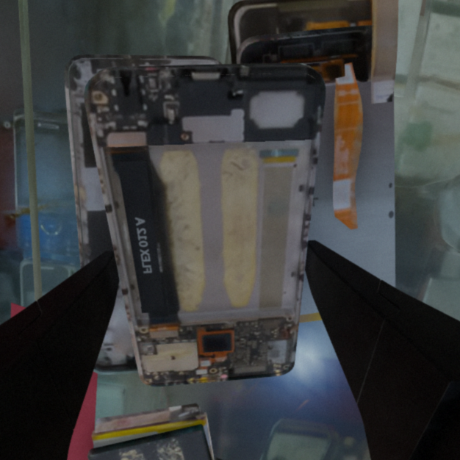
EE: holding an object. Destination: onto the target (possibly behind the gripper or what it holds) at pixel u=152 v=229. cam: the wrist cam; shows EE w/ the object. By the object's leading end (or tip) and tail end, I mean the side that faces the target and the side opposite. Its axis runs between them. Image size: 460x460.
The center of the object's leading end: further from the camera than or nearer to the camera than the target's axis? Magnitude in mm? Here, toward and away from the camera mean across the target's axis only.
Nearer, 7 mm
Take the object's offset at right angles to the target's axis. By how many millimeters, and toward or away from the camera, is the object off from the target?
7 mm toward the camera.
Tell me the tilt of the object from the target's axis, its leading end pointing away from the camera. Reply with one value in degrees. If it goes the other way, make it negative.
-15.4
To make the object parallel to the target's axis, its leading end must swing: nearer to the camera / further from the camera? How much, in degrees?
Further, 15.4 degrees
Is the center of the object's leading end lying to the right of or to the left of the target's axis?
Right
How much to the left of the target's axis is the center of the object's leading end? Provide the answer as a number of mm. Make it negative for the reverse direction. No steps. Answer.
-26
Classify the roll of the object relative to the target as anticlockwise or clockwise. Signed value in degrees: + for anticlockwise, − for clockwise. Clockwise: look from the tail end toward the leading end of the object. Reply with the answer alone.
+2.3
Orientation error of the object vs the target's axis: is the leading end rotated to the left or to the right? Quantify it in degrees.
Left, 4.3 degrees
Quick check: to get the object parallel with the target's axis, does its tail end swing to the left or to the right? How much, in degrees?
Left, 4.3 degrees
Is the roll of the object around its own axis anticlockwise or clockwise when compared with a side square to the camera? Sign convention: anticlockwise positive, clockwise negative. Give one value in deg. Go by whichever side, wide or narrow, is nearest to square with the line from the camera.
-0.4
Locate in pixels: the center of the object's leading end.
(213, 253)
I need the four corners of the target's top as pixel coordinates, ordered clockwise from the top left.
(60, 51), (227, 56), (224, 369), (87, 376)
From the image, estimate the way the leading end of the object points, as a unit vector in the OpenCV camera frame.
[-0.10, -0.48, 0.87]
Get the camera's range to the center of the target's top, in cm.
17.3 cm
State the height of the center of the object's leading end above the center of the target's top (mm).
31 mm
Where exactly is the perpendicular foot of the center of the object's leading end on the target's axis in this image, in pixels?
(139, 259)
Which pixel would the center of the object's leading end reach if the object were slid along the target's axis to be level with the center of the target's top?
(212, 224)
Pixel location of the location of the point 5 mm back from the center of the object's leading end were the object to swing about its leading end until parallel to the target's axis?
(213, 259)
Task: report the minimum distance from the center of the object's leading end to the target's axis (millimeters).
27 mm
